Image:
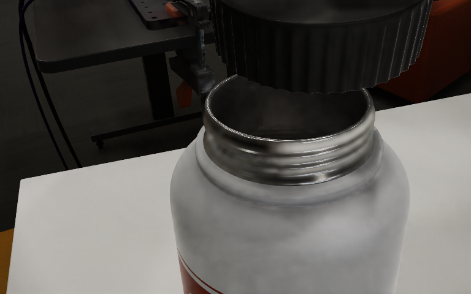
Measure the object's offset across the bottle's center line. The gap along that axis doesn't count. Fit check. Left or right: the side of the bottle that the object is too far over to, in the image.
Right
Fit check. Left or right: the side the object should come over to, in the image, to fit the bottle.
Left
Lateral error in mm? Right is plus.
9 mm
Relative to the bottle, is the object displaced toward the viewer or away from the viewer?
Away from the viewer
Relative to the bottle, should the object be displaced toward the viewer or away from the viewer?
Toward the viewer
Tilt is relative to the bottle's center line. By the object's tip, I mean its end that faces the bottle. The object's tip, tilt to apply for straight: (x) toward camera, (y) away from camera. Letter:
x
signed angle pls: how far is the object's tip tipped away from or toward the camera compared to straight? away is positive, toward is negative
+7°
